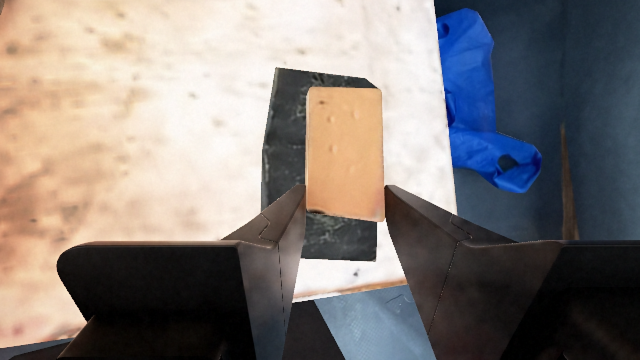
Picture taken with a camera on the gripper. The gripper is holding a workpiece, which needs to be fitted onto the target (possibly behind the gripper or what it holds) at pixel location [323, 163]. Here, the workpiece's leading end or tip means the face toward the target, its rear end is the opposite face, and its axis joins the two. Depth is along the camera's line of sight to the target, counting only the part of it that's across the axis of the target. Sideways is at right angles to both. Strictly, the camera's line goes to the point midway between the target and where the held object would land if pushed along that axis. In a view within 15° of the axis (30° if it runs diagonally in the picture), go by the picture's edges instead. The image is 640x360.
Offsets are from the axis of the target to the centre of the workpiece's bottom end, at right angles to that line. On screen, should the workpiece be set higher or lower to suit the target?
lower
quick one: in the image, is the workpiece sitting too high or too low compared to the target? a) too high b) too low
a
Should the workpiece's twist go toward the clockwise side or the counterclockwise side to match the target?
clockwise
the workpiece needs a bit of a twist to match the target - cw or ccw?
cw
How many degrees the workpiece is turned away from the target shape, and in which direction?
2° counterclockwise
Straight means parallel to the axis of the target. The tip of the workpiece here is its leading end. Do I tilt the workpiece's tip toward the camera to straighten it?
Yes.
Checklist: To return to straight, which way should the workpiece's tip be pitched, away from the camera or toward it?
The tip should be pitched 6° toward the camera.
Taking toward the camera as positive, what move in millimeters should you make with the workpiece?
4.3 mm
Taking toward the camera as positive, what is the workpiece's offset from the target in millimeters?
-4.3 mm
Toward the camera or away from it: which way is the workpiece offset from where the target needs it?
Away
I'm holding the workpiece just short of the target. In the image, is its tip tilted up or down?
Down
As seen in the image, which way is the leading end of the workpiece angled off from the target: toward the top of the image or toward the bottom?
bottom
